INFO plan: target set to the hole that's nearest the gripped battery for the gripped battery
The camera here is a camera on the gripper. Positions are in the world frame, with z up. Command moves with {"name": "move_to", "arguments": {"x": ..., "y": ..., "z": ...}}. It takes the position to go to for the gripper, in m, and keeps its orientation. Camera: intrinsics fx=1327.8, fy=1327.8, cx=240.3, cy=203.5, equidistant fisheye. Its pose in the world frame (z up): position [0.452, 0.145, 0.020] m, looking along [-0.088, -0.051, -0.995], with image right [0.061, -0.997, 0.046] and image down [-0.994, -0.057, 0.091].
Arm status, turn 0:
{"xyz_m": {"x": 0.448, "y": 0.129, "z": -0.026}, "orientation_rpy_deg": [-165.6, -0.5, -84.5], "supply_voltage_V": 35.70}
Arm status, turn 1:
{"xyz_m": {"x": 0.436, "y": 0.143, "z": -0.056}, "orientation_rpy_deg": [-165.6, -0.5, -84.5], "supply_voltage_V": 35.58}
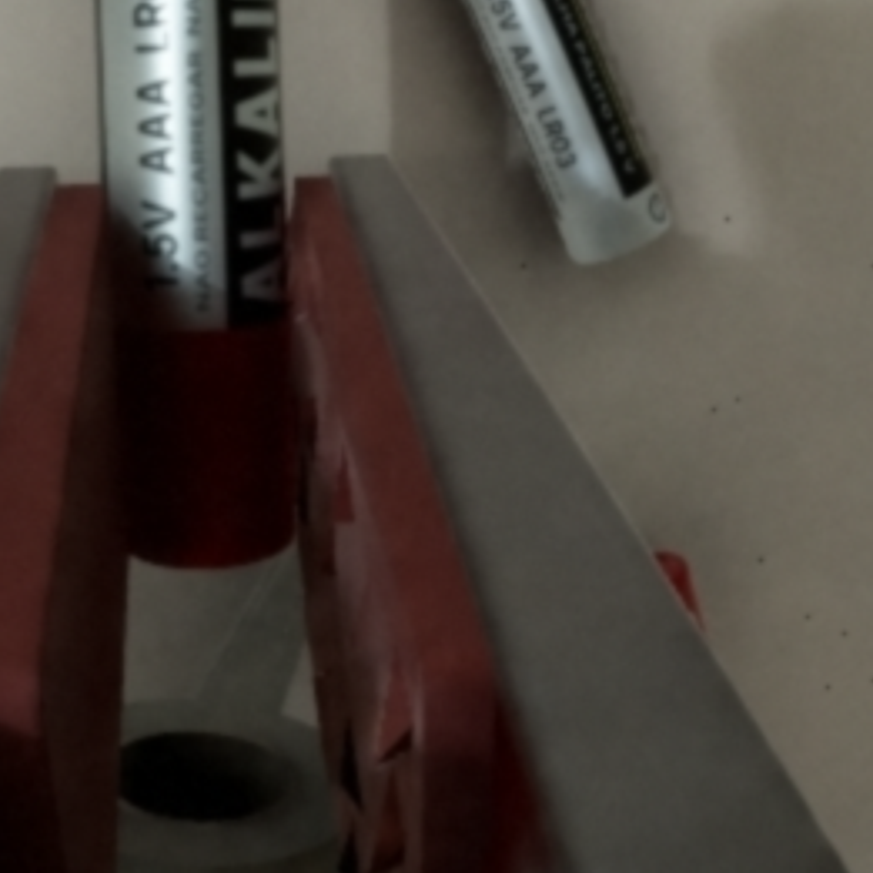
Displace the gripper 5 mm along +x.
{"name": "move_to", "arguments": {"x": 0.441, "y": 0.143, "z": -0.056}}

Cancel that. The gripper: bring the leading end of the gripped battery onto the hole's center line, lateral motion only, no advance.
{"name": "move_to", "arguments": {"x": 0.436, "y": 0.143, "z": -0.053}}
